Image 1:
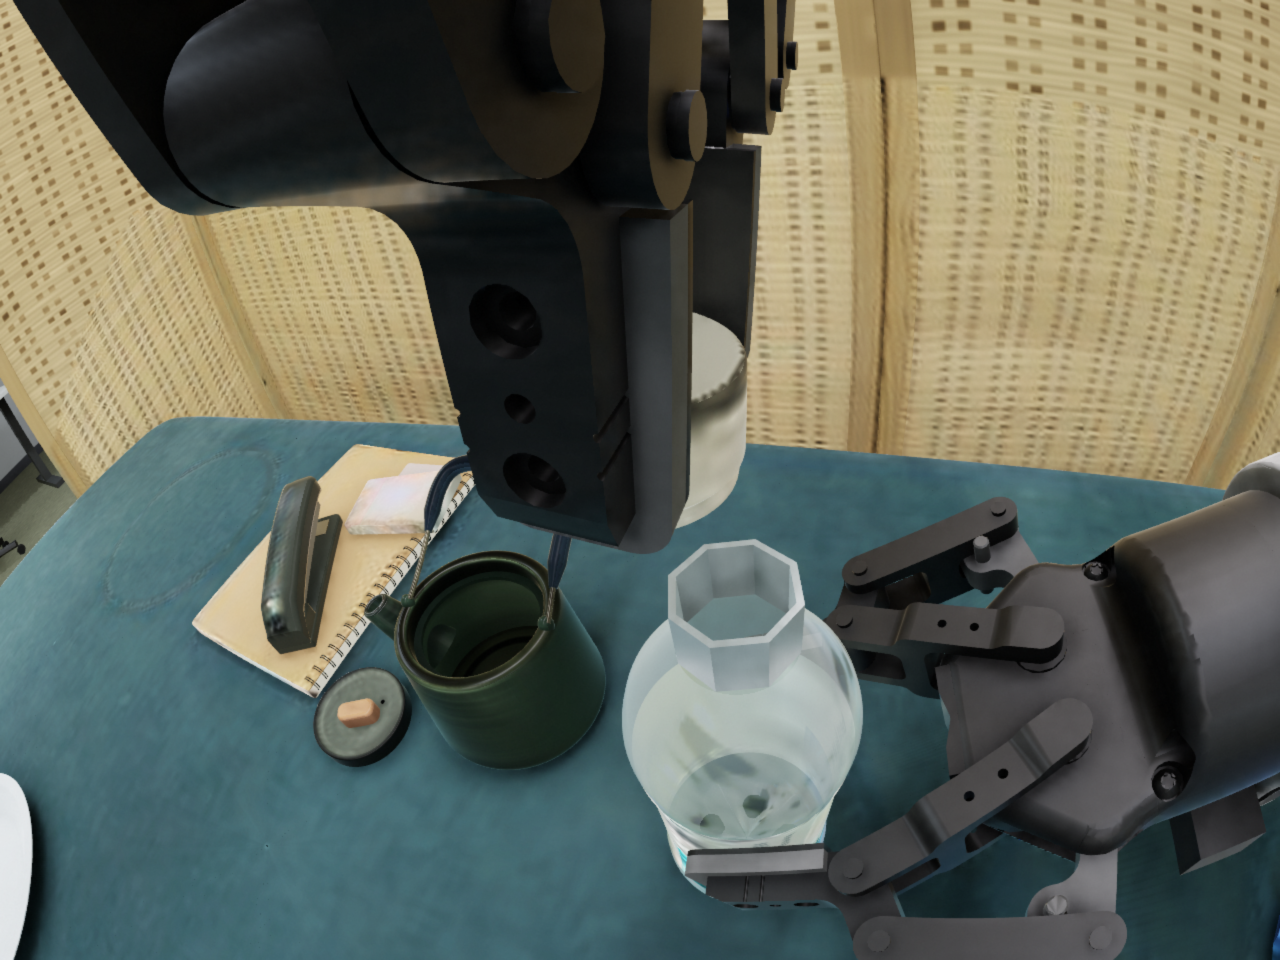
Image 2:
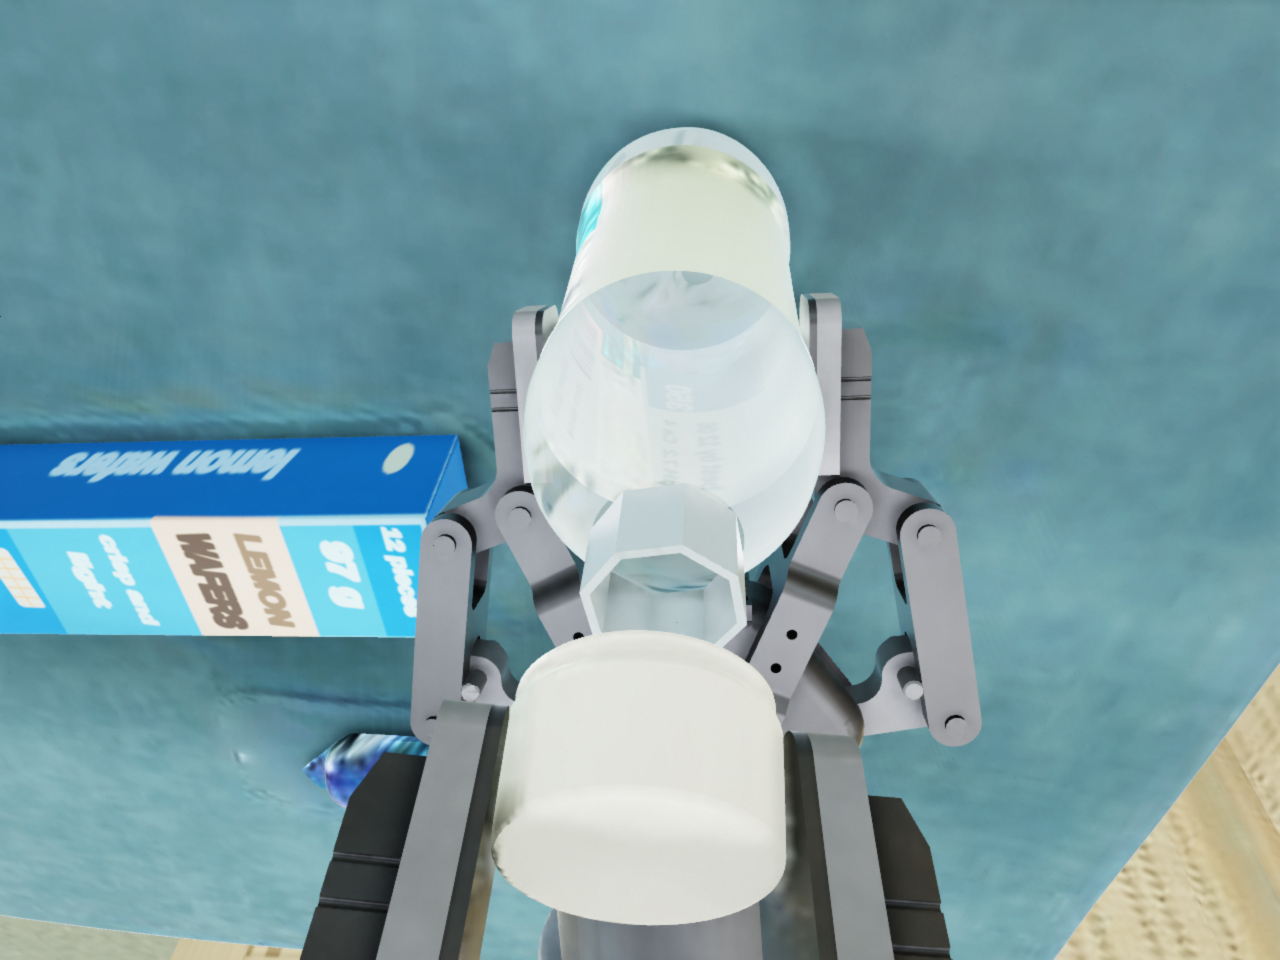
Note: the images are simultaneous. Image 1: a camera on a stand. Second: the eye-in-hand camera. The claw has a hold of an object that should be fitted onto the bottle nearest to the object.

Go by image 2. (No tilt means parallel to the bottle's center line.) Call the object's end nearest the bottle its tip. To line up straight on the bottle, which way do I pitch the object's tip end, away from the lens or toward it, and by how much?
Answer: Away from the lens, 7°

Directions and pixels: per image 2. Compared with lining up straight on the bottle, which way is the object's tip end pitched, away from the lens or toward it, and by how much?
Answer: Toward the lens, 7°

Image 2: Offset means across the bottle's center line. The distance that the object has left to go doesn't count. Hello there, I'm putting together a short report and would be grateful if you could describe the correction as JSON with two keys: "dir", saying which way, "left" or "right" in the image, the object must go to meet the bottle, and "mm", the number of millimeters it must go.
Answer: {"dir": "right", "mm": 1.7}

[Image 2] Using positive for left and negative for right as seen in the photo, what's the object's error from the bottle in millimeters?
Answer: +1.7 mm

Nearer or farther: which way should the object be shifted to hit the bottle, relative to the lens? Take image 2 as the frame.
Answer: Farther

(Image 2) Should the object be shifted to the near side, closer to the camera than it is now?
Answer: No
